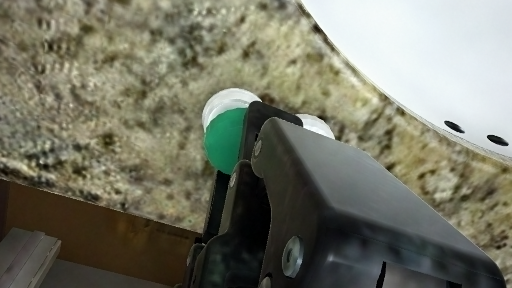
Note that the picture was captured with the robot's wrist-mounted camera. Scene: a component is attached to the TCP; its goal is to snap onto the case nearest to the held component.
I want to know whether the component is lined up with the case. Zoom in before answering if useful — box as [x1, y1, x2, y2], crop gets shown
[170, 40, 320, 190]
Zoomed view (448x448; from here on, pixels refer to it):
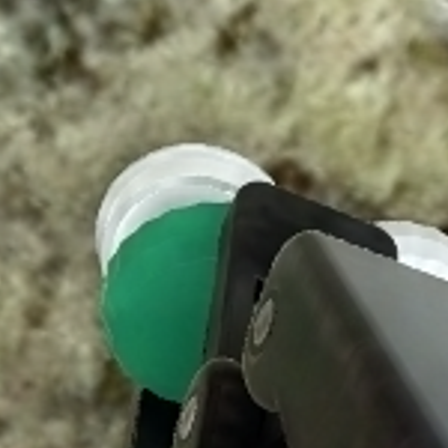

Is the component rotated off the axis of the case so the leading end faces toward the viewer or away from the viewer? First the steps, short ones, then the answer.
If it were straight, the component would be seen about 26° from end-on
It's seen about 45° from end-on
Its rear end leans 45 - 26 = 19° away from the viewer, so its leading end points toward the viewer
Answer: Toward

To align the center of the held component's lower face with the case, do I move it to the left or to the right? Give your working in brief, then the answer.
Leading end at [222, 289], case at [192, 261]
Gap along the axis ≈ 15.7 mm
Pushed straight on, it lands at [223, 241]
Its miss has a component of 29.9 px to the right
Scale that way ≈ 6.86 px/mm
Offset = 29.9 / 6.86 = 4.4 mm
Answer: Left

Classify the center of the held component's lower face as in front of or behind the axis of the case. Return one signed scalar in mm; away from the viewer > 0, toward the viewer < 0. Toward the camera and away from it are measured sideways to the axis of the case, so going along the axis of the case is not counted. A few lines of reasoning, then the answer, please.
Leading end at [222, 289], case at [192, 261]
Gap along the axis ≈ 15.7 mm
Pushed straight on, it lands at [223, 241]
Its miss has a component of 21.1 px toward the viewer
Scale that way ≈ 6.24 px/mm
Offset = 21.1 / 6.24 = 3.4 mm
Answer: -3.4

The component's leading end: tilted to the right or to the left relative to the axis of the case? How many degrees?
3 degrees left
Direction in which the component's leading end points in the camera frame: [-0.04, -0.72, 0.70]
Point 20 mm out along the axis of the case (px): [187, 325]
